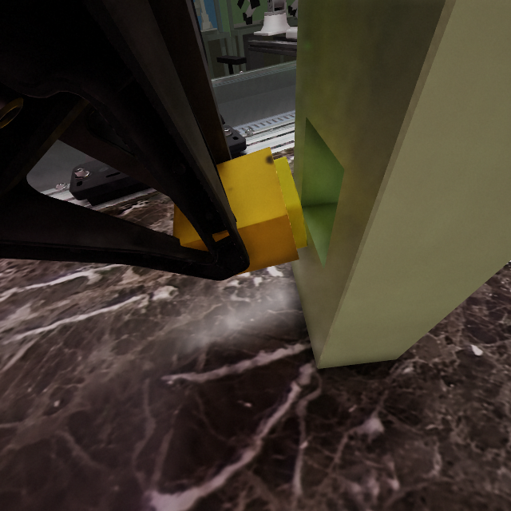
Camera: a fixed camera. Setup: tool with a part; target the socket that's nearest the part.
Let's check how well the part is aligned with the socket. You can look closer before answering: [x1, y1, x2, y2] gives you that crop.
[120, 50, 430, 360]
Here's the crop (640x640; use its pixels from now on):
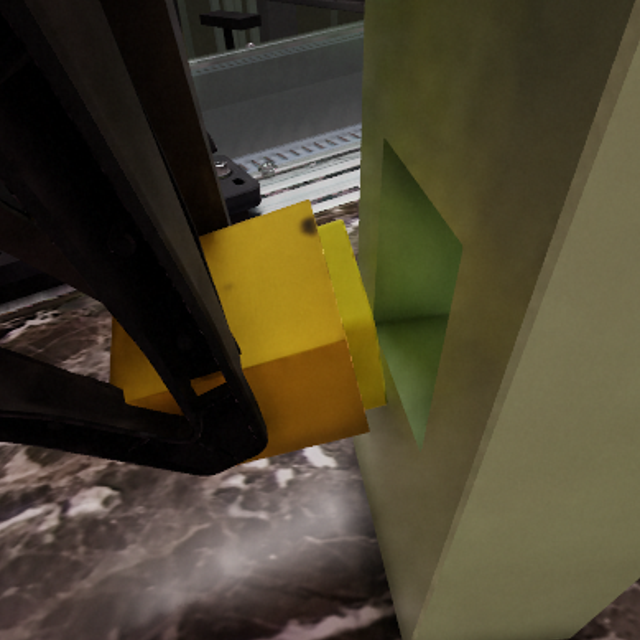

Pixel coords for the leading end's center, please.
[366, 316]

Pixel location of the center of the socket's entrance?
[402, 298]

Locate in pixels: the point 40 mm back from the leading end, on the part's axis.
[170, 373]

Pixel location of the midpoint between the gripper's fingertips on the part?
[231, 383]

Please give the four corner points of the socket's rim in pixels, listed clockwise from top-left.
[383, 136], [463, 246], [420, 454], [372, 323]

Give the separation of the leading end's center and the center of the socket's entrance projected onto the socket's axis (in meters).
0.0043 m

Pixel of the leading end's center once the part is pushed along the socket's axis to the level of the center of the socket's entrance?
[389, 313]

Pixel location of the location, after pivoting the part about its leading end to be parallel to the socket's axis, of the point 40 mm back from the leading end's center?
[154, 344]

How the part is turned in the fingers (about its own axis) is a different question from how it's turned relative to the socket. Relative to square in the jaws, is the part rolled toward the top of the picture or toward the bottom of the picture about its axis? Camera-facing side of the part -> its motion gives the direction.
down

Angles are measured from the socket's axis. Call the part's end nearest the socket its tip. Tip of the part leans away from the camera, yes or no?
No

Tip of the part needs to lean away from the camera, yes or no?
Yes

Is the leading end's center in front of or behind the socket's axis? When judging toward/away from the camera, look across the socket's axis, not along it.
behind

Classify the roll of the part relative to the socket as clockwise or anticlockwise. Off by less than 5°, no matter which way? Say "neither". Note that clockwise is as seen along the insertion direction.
clockwise

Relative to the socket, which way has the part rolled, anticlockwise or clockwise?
clockwise

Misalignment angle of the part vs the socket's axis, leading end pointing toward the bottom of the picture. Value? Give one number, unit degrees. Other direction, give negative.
-9

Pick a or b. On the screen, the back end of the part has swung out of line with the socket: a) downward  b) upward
a
